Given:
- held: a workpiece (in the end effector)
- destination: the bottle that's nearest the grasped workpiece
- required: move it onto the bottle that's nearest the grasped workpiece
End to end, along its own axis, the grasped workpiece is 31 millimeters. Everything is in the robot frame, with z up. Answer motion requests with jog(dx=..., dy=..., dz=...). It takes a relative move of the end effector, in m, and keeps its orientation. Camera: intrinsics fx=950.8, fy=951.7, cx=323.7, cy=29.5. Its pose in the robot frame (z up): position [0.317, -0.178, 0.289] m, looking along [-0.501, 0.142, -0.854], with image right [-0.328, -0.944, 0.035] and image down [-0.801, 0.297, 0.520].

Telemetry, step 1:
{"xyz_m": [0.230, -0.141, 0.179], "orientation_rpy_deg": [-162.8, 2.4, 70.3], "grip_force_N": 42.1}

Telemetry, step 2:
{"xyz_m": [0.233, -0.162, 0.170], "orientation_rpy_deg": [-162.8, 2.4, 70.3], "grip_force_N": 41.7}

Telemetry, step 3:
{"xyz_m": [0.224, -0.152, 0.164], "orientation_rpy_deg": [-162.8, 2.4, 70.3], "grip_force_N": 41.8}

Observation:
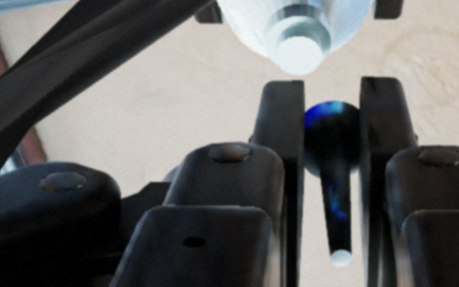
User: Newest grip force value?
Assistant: 41.8 N
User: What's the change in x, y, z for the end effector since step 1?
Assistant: [-0.006, -0.011, -0.015]
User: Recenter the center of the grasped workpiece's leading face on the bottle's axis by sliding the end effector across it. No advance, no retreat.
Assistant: jog(dx=0.000, dy=0.006, dz=0.000)
